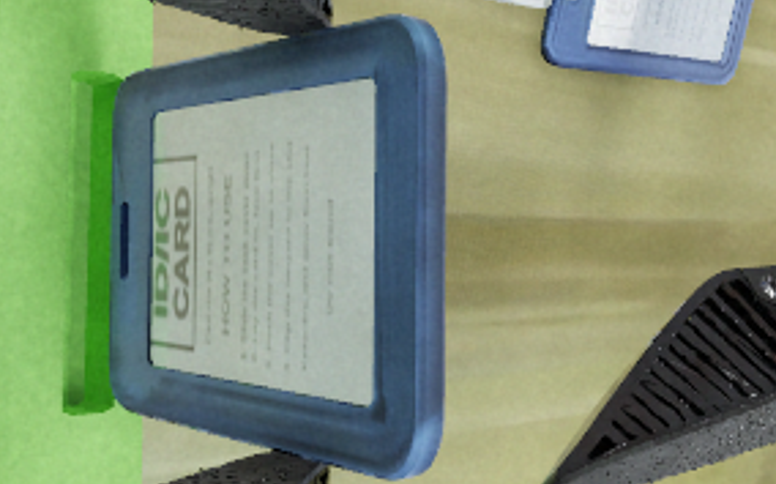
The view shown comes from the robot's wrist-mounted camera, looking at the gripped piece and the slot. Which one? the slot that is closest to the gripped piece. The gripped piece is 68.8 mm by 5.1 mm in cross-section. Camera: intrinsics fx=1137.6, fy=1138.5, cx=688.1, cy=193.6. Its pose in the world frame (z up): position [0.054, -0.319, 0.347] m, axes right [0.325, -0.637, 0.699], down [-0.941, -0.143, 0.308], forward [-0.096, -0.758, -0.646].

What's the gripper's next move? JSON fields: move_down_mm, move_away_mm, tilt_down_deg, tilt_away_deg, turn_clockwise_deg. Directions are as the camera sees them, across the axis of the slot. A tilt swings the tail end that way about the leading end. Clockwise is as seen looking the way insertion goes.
{"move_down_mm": -0.1, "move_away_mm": 0.2, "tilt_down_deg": -1, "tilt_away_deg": 1, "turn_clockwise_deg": 1}

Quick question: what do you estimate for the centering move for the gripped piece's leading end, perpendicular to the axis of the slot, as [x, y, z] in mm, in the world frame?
[0.1, -0.2, 0.0]

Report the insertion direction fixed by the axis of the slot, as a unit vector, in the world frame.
[-0.35, -0.03, -0.94]

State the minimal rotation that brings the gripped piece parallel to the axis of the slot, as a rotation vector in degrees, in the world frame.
[0, 1, 0]
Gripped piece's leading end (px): [121, 240]
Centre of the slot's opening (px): [93, 241]
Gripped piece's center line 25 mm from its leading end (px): [174, 241]
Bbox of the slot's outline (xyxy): [61, 68, 122, 416]
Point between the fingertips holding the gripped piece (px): [326, 240]
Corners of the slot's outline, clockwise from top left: [71, 68], [122, 74], [114, 411], [61, 416]
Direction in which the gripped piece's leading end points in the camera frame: [-0.74, 0.02, 0.67]
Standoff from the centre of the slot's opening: 15.5 mm
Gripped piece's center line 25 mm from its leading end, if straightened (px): [175, 238]
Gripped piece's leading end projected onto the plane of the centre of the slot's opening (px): [91, 241]
